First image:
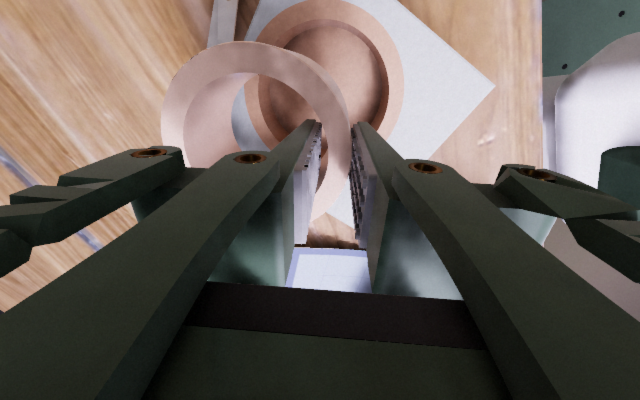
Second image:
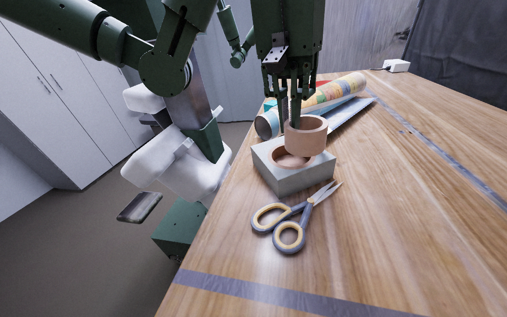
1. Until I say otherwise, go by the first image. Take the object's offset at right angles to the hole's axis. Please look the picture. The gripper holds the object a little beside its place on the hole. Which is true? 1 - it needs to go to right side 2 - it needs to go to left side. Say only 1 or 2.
1
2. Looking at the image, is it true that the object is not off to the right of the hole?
Yes
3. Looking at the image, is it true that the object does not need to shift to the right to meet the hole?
No
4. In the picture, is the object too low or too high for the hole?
It's too low in the picture.
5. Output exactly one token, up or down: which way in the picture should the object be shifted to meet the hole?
up
